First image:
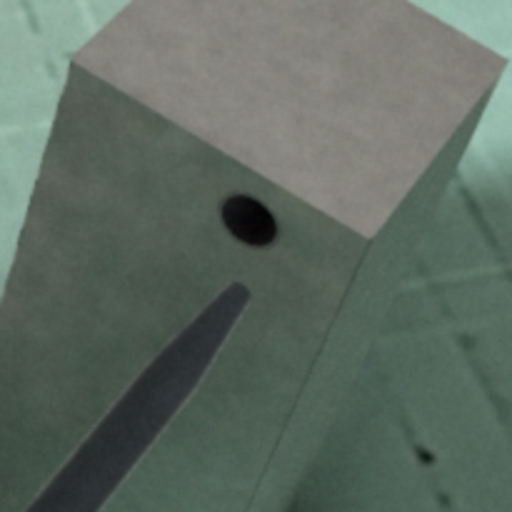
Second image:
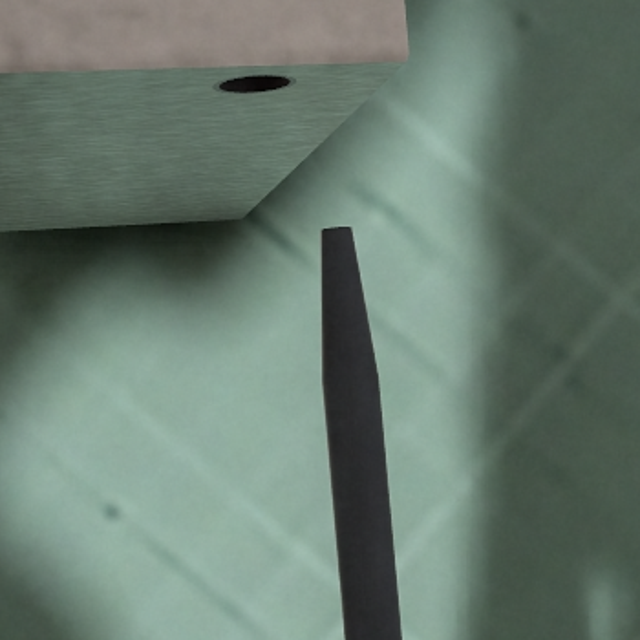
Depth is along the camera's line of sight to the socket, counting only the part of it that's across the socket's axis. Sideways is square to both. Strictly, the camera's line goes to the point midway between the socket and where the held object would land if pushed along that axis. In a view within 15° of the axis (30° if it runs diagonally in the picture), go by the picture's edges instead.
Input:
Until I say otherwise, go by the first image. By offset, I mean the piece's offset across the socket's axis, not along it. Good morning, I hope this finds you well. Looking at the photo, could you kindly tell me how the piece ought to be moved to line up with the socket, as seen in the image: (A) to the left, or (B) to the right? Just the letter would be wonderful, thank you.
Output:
A

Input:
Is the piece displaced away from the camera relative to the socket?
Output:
No
